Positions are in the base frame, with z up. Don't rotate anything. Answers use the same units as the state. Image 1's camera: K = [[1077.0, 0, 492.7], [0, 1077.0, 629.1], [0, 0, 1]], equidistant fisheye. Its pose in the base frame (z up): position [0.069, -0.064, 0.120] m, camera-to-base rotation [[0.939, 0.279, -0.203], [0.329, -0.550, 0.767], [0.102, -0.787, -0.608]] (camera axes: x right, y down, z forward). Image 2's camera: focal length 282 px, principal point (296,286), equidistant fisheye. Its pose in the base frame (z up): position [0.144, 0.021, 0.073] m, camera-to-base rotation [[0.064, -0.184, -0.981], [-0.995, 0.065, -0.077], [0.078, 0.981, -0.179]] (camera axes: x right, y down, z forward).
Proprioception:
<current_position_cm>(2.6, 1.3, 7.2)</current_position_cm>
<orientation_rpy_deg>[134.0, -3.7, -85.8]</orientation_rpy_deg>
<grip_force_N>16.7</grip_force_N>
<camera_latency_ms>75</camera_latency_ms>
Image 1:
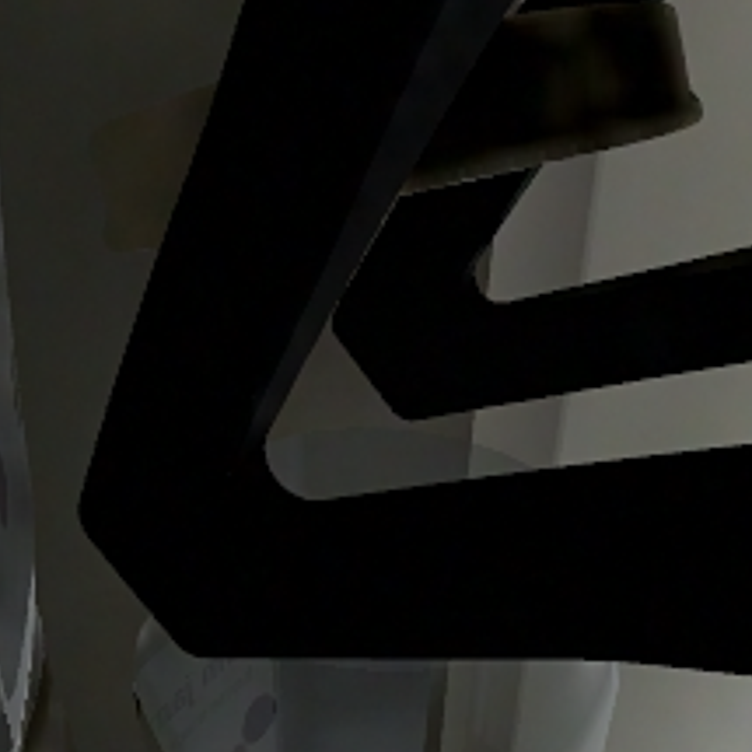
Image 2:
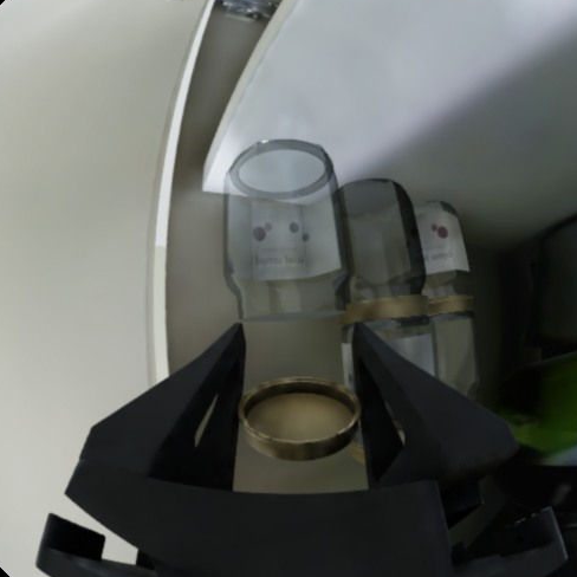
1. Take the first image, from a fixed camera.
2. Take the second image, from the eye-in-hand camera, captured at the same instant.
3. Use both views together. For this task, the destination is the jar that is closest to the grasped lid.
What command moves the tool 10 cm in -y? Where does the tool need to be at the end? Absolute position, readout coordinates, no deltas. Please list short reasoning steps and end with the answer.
Now at (2.6, 1.3, 7.2)
Move by (0.0, -10.0, 0.0)
x: 2.6 + 0.0 = 2.6
y: 1.3 - 10.0 = -8.7
z: 7.2 + 0.0 = 7.2
Answer: (2.6, -8.7, 7.2)
